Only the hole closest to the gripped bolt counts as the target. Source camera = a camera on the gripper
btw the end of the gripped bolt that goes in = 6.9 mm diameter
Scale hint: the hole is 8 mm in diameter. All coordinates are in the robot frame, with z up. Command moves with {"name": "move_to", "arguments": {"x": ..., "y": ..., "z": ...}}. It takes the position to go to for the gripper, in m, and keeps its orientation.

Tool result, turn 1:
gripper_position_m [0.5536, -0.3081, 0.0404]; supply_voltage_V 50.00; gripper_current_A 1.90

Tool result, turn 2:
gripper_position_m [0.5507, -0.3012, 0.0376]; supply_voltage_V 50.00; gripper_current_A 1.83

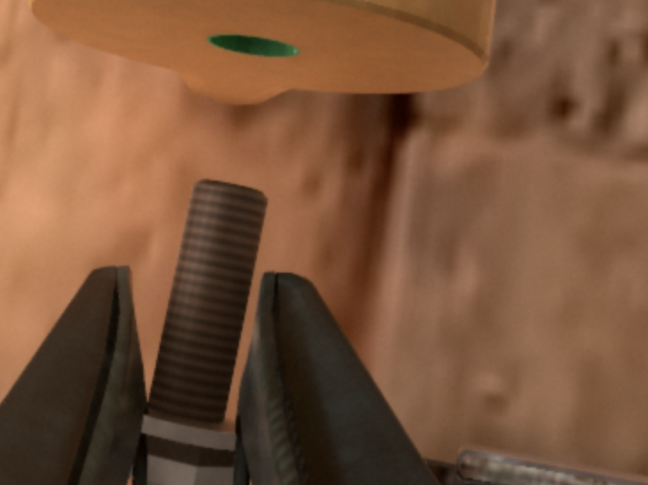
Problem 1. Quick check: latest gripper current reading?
1.83 A
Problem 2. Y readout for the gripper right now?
-0.3012 m
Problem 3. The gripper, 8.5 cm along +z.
{"name": "move_to", "arguments": {"x": 0.5507, "y": -0.3012, "z": 0.1226}}
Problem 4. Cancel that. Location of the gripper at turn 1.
[0.5536, -0.3081, 0.0404]
